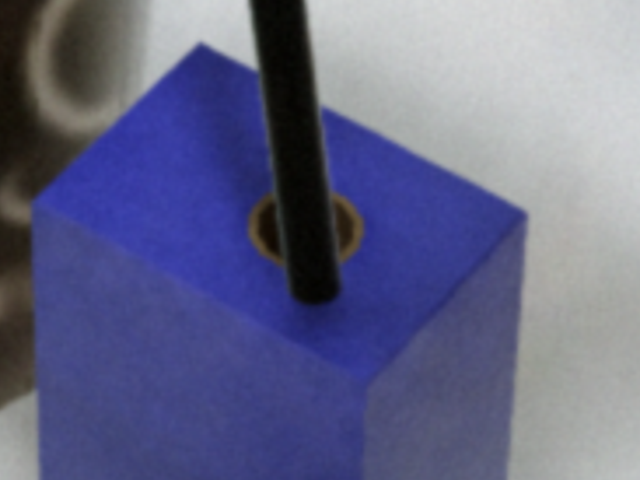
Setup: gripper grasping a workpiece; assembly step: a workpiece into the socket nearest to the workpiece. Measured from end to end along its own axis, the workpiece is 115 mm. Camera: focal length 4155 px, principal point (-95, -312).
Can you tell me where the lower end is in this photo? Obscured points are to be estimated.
(315, 286)

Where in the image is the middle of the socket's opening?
(305, 227)

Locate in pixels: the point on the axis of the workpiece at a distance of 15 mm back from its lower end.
(295, 137)

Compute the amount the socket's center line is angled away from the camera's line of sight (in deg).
43

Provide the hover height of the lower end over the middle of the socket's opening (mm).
2

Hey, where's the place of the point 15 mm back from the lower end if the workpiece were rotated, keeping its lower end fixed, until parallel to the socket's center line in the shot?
(319, 150)

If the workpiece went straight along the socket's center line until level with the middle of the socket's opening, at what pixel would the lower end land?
(314, 307)

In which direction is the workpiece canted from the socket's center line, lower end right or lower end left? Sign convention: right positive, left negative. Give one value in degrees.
7

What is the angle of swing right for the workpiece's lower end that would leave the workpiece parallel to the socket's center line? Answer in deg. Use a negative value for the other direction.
-7

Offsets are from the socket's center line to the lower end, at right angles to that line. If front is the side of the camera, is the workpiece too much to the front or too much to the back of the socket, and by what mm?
Too much to the front, 8 mm.

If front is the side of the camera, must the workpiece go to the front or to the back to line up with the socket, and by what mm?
To the back, 8 mm.

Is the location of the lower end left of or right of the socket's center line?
right

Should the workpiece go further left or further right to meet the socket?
left

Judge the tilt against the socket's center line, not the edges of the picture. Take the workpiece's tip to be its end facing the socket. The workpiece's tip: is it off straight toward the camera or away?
Toward, by 5°.

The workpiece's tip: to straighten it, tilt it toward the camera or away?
Away, by 5°.
